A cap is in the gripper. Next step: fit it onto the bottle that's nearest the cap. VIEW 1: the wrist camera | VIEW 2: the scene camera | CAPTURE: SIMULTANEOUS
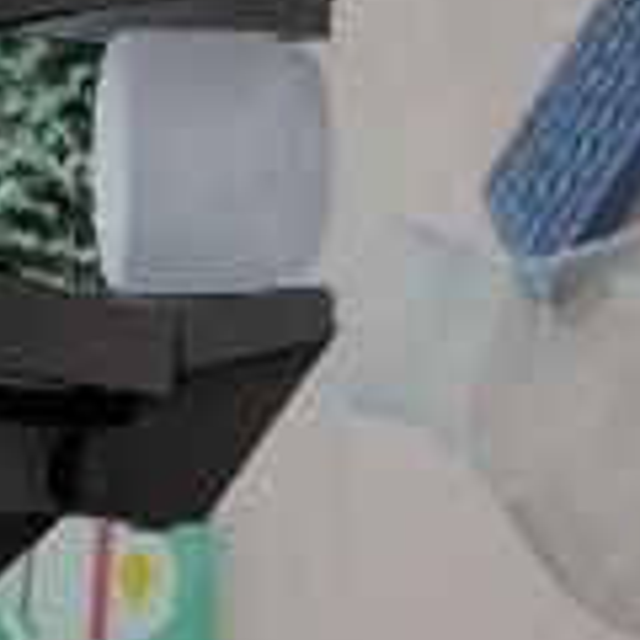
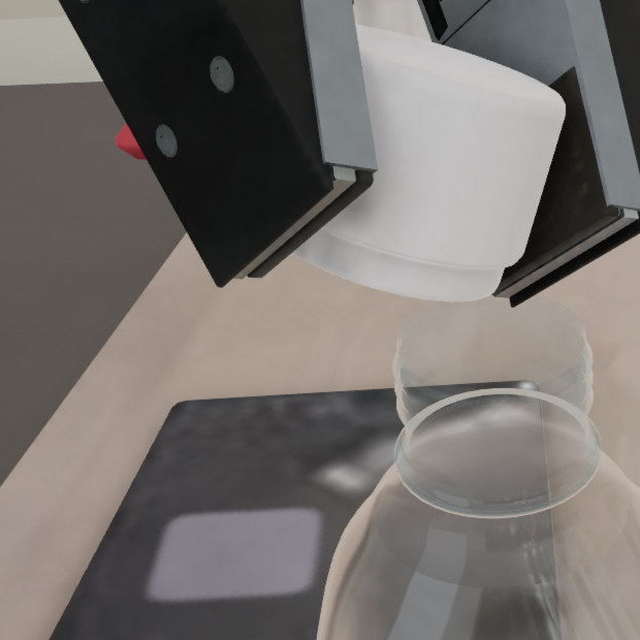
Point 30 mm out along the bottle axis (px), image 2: (480, 140)
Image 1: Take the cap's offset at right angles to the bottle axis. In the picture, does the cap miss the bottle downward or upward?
It misses upward in the picture.
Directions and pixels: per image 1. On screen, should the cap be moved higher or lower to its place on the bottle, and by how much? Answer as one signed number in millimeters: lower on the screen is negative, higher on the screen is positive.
-13.9 mm
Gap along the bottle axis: 18.3 mm
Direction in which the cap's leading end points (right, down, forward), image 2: [-0.28, 0.90, 0.32]
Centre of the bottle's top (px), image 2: (491, 350)
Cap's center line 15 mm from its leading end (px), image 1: (183, 161)
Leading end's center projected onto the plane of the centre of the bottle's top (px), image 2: (397, 379)
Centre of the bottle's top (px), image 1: (381, 313)
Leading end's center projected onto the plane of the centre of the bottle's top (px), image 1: (420, 215)
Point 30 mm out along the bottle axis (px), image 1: (174, 230)
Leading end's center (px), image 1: (298, 161)
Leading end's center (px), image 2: (384, 253)
